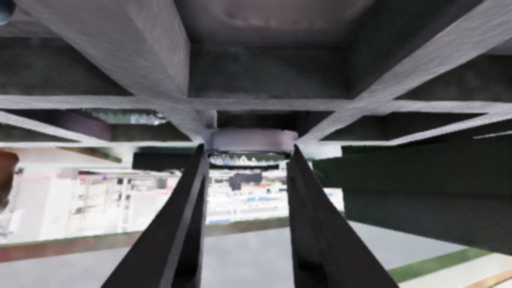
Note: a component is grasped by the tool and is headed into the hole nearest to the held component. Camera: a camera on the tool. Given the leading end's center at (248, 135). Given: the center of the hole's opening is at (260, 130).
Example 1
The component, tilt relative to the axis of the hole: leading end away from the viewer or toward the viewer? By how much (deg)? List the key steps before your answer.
If it were straight, the component would be seen about 76° from end-on
It's seen about 71° from end-on
Its back end leans 76 - 71 = 5° toward the viewer, so its leading end points away from the viewer
Answer: 5° away
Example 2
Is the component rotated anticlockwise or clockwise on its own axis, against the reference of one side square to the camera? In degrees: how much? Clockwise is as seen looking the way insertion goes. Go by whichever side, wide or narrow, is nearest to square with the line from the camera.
6° clockwise
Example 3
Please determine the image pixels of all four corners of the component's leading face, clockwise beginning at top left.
(210, 124), (290, 126), (274, 144), (215, 143)
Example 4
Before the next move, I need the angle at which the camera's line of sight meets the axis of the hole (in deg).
74
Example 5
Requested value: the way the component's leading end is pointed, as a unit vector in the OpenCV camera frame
[-0.02, -0.96, 0.27]
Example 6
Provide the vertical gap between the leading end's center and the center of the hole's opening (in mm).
3.1
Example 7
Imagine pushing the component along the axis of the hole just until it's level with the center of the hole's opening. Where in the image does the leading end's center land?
(248, 130)
